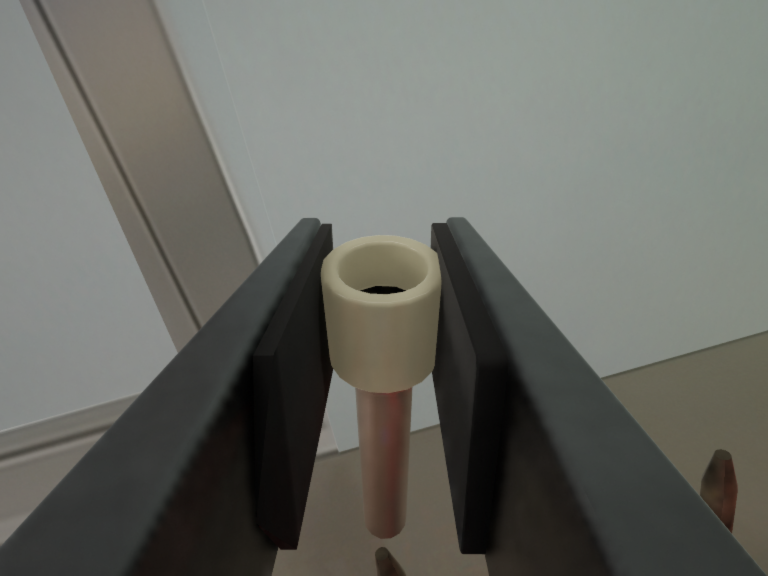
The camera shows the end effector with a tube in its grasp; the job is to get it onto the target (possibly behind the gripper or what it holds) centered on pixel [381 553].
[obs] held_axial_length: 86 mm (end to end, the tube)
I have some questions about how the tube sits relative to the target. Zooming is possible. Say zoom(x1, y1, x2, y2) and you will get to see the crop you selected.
zoom(310, 420, 460, 570)
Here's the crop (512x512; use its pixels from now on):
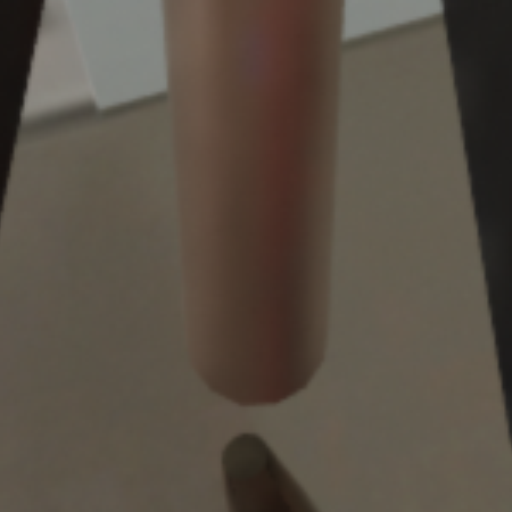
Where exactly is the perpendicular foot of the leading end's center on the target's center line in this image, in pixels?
(222, 396)
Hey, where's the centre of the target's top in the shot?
(244, 456)
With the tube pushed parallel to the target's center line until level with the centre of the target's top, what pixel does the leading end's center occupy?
(277, 390)
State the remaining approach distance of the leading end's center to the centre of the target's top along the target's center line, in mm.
8 mm
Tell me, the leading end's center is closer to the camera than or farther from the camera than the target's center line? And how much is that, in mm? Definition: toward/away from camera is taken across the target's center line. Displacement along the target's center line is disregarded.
farther, 4 mm
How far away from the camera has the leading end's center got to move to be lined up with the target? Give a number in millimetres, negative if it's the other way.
-4
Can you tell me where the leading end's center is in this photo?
(256, 330)
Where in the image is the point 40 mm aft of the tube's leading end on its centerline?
(253, 38)
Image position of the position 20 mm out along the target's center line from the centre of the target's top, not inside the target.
(184, 294)
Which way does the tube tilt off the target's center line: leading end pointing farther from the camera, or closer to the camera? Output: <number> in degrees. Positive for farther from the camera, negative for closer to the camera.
+15
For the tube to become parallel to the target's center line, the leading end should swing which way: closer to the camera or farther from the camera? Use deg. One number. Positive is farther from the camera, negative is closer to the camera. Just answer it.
-15
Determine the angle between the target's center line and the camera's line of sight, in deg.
36°
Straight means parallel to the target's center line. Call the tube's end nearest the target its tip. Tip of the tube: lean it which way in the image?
Right
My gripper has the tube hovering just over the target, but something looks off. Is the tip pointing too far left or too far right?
Too far left.
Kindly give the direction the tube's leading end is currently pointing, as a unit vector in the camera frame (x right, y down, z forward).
[0.01, 0.80, 0.60]
